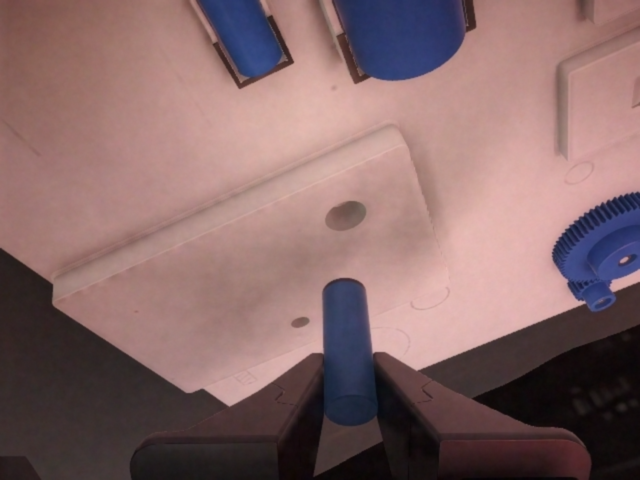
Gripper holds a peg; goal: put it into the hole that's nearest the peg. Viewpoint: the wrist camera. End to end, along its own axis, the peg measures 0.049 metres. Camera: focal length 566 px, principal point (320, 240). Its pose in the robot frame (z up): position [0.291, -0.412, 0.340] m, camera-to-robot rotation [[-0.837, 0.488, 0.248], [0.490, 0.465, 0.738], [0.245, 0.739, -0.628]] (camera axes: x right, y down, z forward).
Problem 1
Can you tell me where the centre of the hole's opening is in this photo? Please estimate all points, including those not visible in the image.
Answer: (346, 216)
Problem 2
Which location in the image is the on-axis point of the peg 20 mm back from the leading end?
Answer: (346, 335)
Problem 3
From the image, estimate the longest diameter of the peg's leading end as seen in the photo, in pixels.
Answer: 44
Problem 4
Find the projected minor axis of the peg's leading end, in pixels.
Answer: 31
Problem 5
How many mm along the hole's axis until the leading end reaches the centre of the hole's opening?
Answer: 33.0 mm
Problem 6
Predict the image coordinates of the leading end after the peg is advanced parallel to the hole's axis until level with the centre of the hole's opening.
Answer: (321, 226)
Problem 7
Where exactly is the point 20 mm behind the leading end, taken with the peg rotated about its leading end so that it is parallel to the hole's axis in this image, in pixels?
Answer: (360, 339)
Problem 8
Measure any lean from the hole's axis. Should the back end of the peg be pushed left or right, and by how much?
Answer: Right, 10°
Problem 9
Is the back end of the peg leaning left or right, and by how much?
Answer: Left, 10°
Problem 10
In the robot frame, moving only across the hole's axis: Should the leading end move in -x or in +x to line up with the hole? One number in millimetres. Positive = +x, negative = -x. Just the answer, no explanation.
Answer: -10.3
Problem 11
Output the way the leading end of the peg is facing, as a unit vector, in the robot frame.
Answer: [-0.11, 0.26, -0.96]
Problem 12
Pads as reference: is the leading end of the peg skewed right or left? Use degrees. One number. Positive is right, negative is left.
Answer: -1
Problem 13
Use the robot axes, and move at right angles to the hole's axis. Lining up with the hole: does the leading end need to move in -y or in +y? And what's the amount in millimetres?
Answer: 2.2 mm +y
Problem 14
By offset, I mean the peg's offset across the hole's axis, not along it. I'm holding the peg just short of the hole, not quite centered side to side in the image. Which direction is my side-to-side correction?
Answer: Rightward.
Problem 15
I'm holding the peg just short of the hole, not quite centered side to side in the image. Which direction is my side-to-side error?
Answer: Leftward.
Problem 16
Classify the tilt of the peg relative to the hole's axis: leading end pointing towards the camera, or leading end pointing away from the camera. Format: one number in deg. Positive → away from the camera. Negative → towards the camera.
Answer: 13
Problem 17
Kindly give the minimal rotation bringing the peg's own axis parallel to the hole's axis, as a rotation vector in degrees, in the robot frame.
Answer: [-15, -6, 0]
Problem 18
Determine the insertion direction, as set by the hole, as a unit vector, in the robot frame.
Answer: [0.00, 0.00, -1.00]
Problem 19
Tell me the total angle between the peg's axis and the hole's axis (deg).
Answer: 16
